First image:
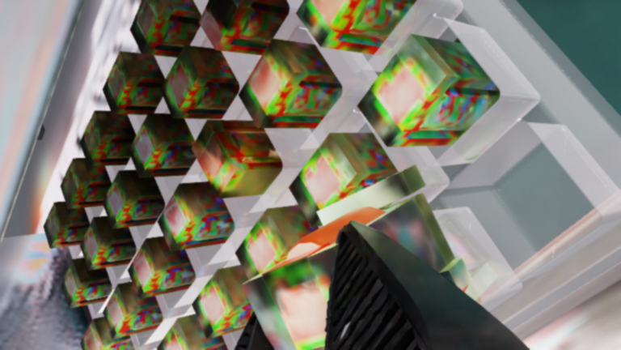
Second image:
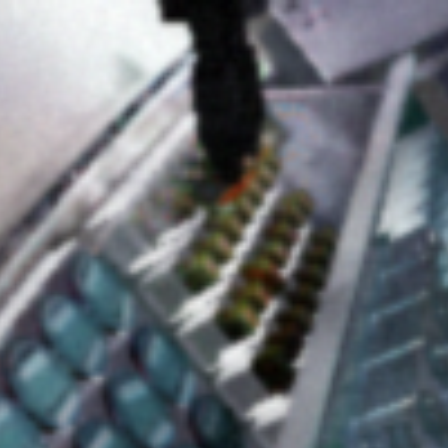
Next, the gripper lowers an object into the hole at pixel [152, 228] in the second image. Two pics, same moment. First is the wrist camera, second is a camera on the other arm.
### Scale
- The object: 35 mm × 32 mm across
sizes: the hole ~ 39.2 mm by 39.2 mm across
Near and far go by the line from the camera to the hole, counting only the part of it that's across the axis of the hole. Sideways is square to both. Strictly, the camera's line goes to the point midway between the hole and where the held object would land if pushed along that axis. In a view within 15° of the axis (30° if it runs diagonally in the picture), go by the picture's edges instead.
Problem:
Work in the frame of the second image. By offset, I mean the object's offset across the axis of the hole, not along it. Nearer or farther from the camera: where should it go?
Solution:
nearer
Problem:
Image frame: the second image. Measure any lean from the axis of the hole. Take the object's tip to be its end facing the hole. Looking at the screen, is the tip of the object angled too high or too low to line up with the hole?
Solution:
Too low
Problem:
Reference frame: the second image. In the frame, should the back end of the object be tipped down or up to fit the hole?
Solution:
down
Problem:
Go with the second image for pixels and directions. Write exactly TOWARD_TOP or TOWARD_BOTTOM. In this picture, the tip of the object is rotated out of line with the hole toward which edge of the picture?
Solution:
TOWARD_BOTTOM
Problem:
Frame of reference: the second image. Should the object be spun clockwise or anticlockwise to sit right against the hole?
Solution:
anticlockwise
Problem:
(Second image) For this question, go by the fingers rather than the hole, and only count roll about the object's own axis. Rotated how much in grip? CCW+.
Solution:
-14.8°
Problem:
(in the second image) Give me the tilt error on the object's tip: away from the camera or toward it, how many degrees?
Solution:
Away from the camera, 3.1°
